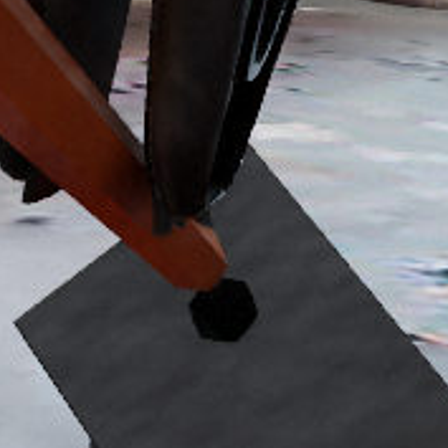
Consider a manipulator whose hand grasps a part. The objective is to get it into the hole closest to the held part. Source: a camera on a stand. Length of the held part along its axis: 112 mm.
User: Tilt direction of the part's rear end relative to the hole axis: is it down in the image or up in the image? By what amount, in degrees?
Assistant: Down, 5°
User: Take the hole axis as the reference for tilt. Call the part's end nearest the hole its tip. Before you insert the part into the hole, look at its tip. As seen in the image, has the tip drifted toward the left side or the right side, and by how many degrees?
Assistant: The left side, 2 degrees
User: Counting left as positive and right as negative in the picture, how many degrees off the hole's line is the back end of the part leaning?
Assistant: -2°
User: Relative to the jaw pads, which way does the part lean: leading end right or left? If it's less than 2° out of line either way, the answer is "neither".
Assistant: neither
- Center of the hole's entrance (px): [222, 309]
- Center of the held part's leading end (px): [219, 285]
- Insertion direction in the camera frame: [0.33, 0.31, 0.89]
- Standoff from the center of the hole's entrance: 15.1 mm
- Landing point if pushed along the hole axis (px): [241, 311]
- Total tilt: 5°
